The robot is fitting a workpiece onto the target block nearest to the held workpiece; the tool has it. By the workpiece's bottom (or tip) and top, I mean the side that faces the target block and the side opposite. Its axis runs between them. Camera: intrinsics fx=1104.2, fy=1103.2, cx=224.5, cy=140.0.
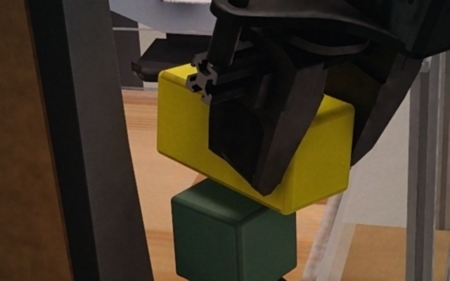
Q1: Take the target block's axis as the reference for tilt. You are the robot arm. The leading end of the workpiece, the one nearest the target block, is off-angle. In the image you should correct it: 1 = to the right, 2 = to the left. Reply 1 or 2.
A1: 1
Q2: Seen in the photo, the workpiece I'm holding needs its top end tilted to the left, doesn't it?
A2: Yes
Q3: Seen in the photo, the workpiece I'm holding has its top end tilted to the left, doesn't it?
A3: No
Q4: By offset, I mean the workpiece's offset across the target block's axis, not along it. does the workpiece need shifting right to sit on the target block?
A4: no
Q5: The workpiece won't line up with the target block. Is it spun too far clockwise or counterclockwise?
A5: It's spun 5° too far clockwise.
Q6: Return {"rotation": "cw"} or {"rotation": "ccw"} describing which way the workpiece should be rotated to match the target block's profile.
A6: {"rotation": "ccw"}
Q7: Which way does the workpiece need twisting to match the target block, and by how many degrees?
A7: Counterclockwise, 5°
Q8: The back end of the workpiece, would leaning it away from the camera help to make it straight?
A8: No
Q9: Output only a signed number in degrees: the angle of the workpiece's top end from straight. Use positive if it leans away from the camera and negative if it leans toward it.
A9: 2
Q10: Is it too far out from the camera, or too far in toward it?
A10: Too far out from the camera, 1.8 mm.
